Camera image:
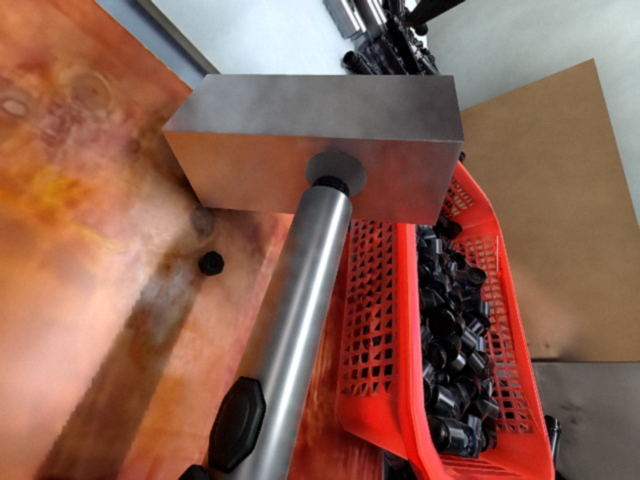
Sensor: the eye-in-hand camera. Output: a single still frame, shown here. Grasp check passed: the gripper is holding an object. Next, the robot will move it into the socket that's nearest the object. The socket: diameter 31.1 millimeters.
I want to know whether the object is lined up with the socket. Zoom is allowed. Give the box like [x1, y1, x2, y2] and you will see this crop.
[200, 110, 490, 400]
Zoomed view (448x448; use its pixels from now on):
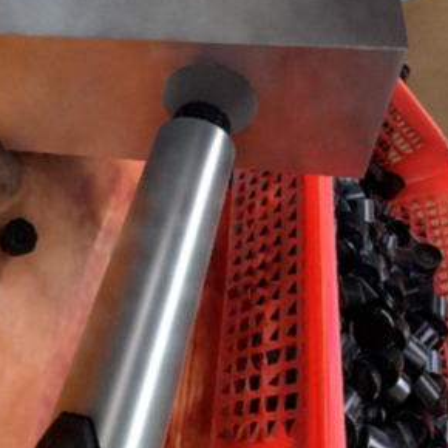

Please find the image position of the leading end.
(203, 119)

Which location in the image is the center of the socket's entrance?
(209, 102)

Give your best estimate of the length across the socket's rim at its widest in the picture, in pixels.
96 px

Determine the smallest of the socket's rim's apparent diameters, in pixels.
73 px

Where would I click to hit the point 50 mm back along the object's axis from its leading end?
(162, 252)

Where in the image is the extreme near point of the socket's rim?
(217, 64)

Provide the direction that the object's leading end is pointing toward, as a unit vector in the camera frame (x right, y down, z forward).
[0.24, -0.81, 0.53]

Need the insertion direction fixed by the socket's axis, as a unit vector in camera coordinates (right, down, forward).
[0.17, -0.79, 0.59]

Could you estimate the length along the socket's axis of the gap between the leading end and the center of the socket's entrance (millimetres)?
3.0 mm

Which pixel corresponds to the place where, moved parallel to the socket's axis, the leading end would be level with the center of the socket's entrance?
(204, 113)

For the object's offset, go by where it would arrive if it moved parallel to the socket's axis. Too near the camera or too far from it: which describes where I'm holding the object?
Too far from it.

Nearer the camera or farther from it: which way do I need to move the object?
Nearer the camera.

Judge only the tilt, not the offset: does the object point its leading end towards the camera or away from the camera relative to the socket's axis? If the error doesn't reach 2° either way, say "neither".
Towards

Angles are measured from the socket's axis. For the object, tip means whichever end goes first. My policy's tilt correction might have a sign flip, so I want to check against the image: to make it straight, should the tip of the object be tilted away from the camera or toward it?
The tip should be tilted away from the camera.
